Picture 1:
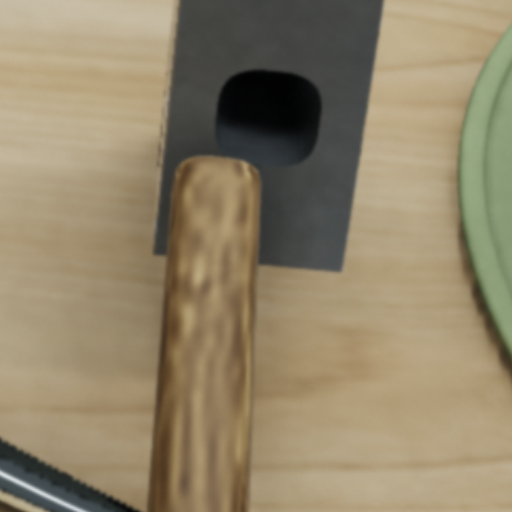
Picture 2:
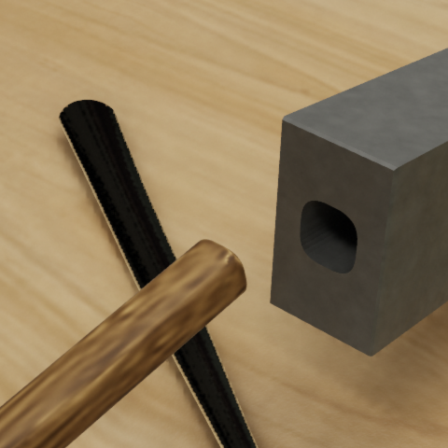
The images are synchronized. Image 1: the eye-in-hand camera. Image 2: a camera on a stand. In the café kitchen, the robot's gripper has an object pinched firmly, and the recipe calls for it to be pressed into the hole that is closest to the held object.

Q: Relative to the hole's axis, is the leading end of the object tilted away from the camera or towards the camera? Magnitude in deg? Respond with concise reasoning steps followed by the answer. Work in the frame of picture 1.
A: If it were straight, the object would be seen about 27° from end-on
It's seen about 43° from end-on
Its rear end leans 43 - 27 = 16° away from the camera, so its leading end points towards the camera
Answer: Towards, 16°
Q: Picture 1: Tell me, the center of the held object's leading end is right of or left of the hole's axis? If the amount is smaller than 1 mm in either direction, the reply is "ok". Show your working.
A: Leading end at x=216, y=185, hole at x=268, y=119
Gap along the axis ≈ 14.4 mm
Pushed straight in, it lands at x=217, y=112
Its miss has a component of 50.4 px left
Scale that way ≈ 11.06 px/mm
Offset = 50.4 / 11.06 = 4.6 mm
Answer: Left
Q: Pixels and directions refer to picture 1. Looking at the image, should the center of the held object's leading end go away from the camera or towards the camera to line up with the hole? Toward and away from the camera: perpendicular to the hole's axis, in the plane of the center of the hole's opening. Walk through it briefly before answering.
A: Picture 1: leading end at x=216, y=185, hole at x=268, y=119
Picture 2: leading end at x=226, y=263, hole at x=328, y=237
Let g be the gap along the axis, d the offset away from picture 1's camera, and s the offset to the right in picture 1
s ≈ -4.6 mm
In picture 1 it looks 5.3 mm out along the axis: 0.43 g + 0.9 d + 0.03 s = 5.3
In picture 2 it looks 12.5 mm out along the axis: 0.72 g + 0.44 d - 0.54 s = 12.5
Solving: g = 14.4 mm, d = -0.9 mm
Answer: Away
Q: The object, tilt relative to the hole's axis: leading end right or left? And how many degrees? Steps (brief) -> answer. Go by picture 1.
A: Leading end at x=216, y=185
30 mm back along its center line: x=199, y=473
If it were straight, that would be at x=212, y=385
The difference has a component of 15.2 px left
At about 14.34 px/mm, that's 15.2 / 14.34 = 1.1 mm
Its rear end leans asin(1.1 / 30) = 2° that way, so its leading end points right
Answer: Right, 2°
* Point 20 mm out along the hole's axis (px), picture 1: x=272, y=224
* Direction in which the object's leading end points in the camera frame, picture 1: [0.01, -0.65, 0.76]
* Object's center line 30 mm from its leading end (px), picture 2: x=38, y=424
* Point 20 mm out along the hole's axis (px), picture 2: x=222, y=297
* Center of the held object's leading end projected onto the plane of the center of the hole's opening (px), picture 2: x=301, y=222
